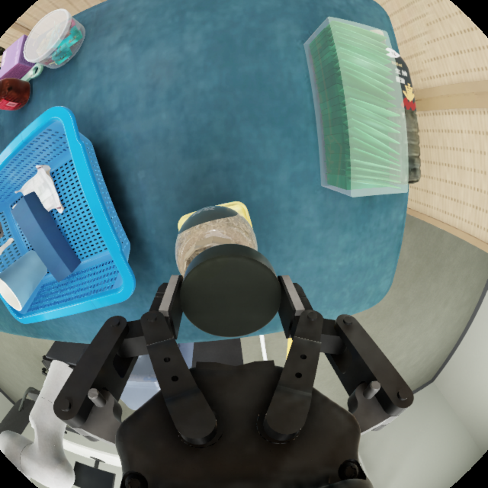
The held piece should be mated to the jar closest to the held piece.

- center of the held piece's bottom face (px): (230, 285)
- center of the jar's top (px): (215, 275)
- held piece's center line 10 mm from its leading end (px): (230, 294)
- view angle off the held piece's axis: 34 degrees
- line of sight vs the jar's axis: 30 degrees
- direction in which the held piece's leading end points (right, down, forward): [-0.08, -0.39, 0.92]
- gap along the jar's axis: 28.2 mm
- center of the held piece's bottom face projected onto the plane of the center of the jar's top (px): (228, 266)
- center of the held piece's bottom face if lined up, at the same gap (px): (215, 295)

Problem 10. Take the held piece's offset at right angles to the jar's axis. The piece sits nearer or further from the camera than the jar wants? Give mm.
Nearer, 8.1 mm.

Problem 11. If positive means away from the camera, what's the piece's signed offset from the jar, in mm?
-8.1 mm
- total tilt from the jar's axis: 1 degree
